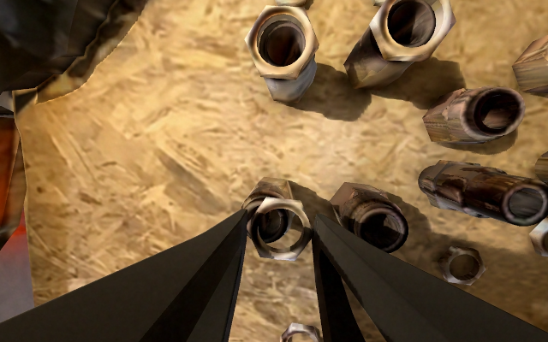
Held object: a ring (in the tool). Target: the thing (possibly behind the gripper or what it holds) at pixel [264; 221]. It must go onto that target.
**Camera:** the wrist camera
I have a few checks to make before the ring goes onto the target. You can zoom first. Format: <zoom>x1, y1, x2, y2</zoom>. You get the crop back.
<zoom>220, 160, 370, 310</zoom>
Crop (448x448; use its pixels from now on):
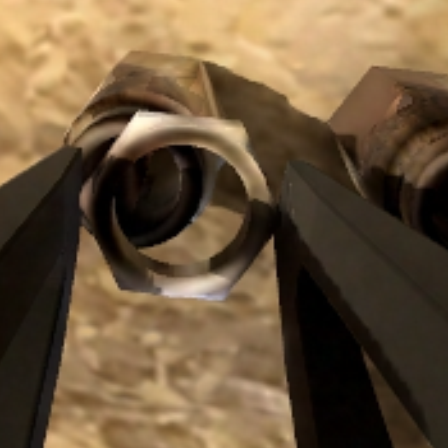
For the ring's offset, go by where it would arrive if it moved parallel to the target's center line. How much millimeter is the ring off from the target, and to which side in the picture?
7.5 mm to the right
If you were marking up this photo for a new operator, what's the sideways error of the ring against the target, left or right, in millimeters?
Right, 7.5 mm
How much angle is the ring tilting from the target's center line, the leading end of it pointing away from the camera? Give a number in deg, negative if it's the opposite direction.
2.1
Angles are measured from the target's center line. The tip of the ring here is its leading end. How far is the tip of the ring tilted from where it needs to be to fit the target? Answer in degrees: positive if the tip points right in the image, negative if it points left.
-4.7°
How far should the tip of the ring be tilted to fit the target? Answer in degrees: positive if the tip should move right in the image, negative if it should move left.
+4.7°
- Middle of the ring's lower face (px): (180, 201)
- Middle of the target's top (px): (131, 182)
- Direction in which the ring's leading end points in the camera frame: [0.00, -0.10, 0.99]
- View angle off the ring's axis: 21.0°
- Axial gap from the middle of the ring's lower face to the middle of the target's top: 0.28 cm
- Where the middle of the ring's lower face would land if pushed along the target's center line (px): (181, 193)
